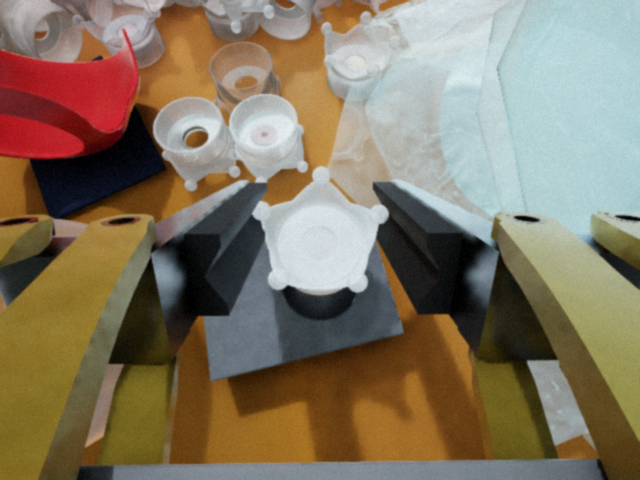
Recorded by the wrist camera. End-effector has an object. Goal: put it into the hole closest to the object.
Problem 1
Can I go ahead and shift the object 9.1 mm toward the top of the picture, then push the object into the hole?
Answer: No. That move goes the wrong way. Shift the object 9.1 mm toward the bottom of the picture. Then slide it straight in.
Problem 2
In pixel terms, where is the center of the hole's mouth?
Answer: x=319, y=279
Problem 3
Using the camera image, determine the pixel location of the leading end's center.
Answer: x=319, y=253
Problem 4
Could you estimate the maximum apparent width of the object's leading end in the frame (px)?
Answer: 83
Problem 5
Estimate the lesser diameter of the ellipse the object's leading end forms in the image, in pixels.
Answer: 79
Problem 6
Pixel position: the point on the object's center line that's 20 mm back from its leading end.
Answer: x=319, y=238
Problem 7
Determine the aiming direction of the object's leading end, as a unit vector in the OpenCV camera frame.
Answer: [0.00, 0.35, 0.94]
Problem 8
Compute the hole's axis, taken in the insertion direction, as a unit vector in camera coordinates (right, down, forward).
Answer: [0.00, 0.32, 0.95]
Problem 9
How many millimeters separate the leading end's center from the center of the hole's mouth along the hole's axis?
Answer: Unclear when looking along the axis: roughly 11 to 27 mm. A side view would help.
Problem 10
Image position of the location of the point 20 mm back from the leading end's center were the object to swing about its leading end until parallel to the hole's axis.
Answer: x=319, y=239
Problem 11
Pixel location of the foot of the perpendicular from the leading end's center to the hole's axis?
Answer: x=319, y=273
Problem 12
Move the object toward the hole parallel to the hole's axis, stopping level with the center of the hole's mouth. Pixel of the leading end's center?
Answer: x=319, y=261
